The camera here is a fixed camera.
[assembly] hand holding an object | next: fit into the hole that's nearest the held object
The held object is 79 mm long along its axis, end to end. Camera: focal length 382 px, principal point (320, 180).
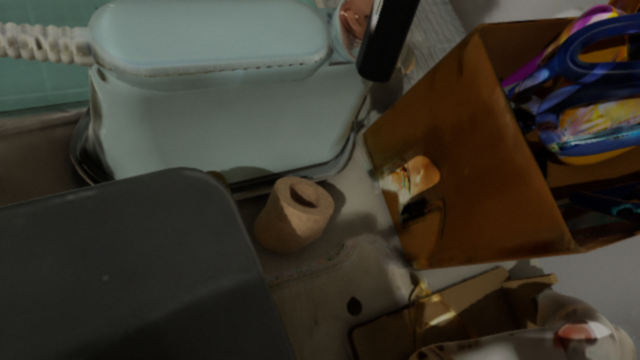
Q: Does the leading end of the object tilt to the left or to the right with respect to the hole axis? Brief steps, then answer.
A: Leading end at (372, 72)
30 mm back along its center line: (393, 8)
If it were straight, that would be at (402, 8)
The difference has a component of 8.3 px to the left
At about 2.31 px/mm, that's 8.3 / 2.31 = 3.6 mm
Its back end leans asin(3.6 / 30) = 7° that way, so its leading end points to the right
Answer: Right
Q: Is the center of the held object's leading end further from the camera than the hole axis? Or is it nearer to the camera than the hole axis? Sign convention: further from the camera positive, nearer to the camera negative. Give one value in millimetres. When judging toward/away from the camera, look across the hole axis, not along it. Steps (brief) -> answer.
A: Leading end at (372, 72), hole at (304, 195)
Gap along the axis ≈ 80.2 mm
Pushed straight in, it lands at (311, 202)
Its miss has a component of 3.8 px nearer to the camera
Scale that way ≈ 0.9 px/mm
Offset = 3.8 / 0.9 = 4.2 mm
Answer: -4.2
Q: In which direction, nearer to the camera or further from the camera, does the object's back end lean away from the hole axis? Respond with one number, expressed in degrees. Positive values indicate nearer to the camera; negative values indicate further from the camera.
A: 14
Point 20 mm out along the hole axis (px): (317, 167)
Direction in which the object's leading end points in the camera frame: [-0.20, 0.72, 0.66]
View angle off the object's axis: 66°
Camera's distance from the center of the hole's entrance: 22.4 cm
